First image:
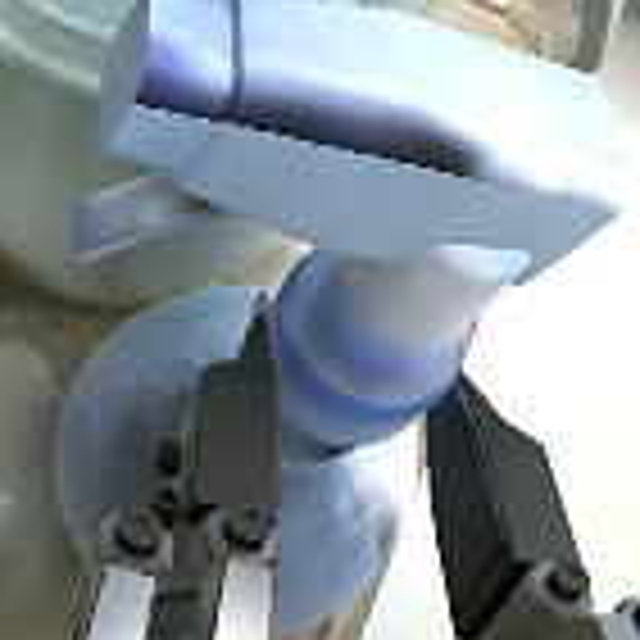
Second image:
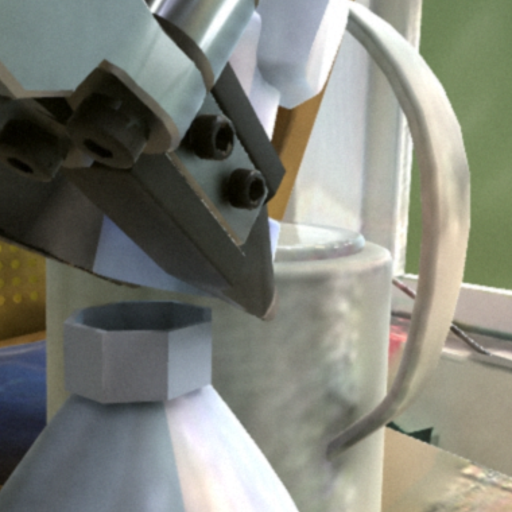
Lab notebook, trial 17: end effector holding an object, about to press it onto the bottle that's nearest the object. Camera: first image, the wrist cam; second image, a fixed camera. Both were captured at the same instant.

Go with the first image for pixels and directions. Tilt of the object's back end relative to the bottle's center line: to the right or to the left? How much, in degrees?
right, 6 deg
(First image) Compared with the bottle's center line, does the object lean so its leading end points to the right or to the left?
left
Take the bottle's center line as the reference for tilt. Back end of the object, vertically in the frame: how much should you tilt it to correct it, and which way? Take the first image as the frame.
11°, down
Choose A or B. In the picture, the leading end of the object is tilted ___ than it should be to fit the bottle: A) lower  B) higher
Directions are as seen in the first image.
A
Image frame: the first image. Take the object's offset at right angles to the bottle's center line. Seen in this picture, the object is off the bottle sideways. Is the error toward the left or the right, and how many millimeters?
Toward the right, 5 mm
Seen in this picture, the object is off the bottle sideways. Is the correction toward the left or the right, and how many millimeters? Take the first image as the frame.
Toward the left, 5 mm
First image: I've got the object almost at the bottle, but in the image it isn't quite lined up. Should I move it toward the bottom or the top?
bottom
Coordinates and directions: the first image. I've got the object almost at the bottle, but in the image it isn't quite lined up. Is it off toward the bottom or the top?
top
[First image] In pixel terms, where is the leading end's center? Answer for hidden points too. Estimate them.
(343, 359)
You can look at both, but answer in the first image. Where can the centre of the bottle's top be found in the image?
(307, 393)
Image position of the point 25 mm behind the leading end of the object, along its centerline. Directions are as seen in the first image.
(398, 294)
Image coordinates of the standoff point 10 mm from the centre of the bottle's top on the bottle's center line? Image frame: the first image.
(320, 380)
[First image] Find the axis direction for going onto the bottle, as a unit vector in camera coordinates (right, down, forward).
[-0.32, 0.46, 0.83]
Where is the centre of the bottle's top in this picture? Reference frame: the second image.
(142, 315)
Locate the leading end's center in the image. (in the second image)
(182, 285)
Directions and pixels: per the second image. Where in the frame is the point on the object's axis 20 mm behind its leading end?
(203, 184)
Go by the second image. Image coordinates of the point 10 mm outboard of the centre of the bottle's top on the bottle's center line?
(142, 262)
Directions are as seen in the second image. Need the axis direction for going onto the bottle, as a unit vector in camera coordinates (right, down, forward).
[-0.05, 0.99, 0.14]
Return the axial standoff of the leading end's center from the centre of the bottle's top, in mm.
5 mm
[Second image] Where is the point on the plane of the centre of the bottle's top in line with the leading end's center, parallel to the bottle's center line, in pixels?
(182, 311)
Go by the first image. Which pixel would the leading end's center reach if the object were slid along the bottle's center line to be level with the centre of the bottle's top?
(336, 366)
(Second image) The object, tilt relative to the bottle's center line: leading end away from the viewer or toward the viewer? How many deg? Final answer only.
toward, 6 deg
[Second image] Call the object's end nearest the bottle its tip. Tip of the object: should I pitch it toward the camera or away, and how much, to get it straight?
Away, 6°
